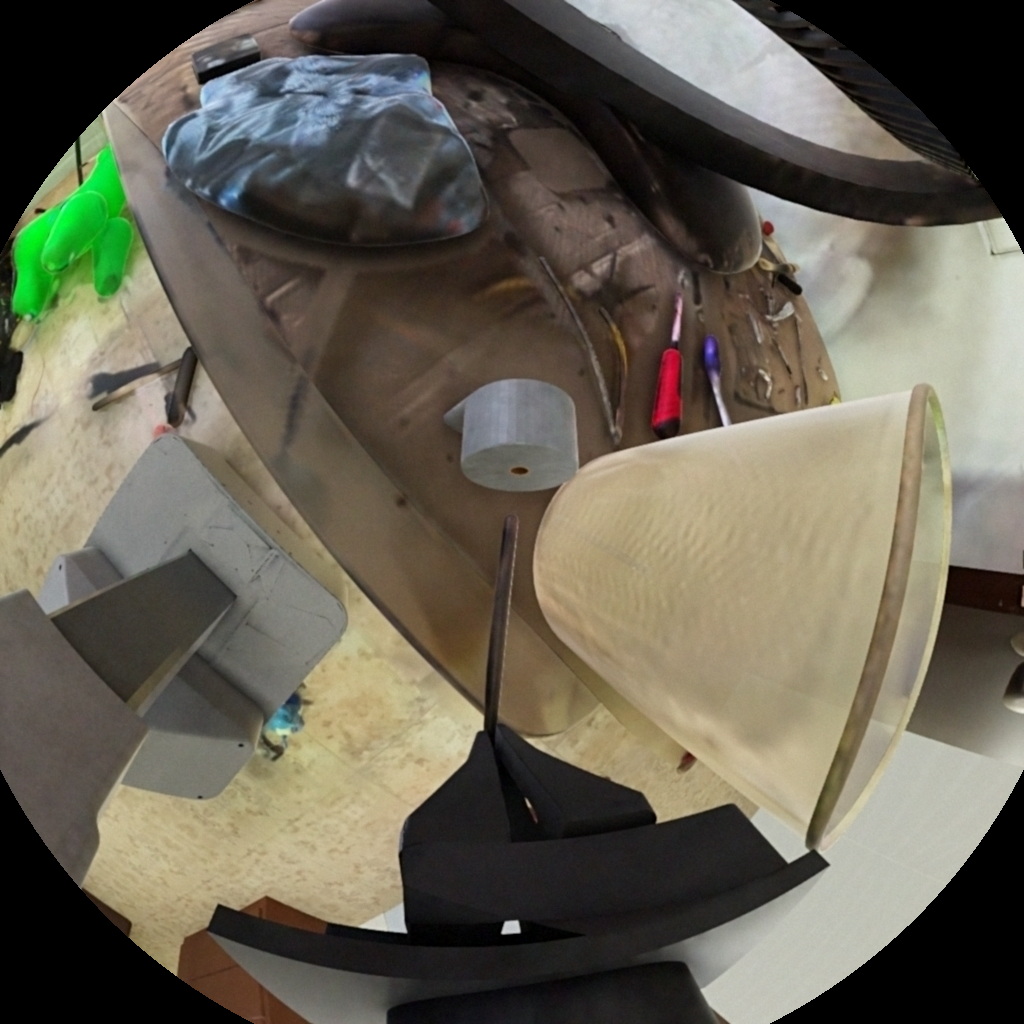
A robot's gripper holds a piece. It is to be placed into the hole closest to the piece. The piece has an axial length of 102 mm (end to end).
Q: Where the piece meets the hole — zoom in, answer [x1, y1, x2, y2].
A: [440, 420, 600, 580]
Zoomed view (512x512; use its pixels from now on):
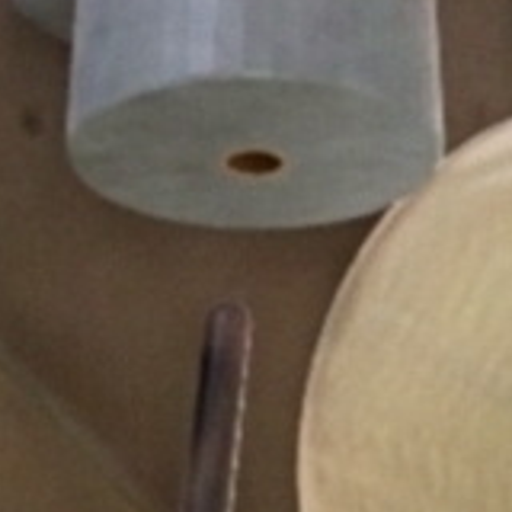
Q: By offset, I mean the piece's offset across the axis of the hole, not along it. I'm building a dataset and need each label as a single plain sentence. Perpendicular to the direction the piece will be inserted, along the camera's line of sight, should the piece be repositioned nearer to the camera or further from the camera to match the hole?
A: It should be repositioned nearer to the camera.
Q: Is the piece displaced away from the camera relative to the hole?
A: Yes
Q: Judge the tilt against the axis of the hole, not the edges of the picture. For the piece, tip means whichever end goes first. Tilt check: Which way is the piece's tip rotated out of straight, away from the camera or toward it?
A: The tip is rotated 14° toward the camera.
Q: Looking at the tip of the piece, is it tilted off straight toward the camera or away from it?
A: Toward
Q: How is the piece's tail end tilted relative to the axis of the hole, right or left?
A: left
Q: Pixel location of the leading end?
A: x=229, y=299
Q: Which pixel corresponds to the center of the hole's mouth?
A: x=254, y=163
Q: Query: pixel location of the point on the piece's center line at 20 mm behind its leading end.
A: x=212, y=486
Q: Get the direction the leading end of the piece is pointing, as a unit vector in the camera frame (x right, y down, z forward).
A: [0.09, -0.99, 0.06]
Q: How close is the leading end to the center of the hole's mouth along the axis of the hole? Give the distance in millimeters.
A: 15.2 mm
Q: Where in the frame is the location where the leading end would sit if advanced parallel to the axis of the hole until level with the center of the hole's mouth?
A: x=231, y=168
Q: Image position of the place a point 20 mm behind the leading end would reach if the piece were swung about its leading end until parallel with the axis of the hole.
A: x=226, y=485
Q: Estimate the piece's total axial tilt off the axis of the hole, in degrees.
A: 15°
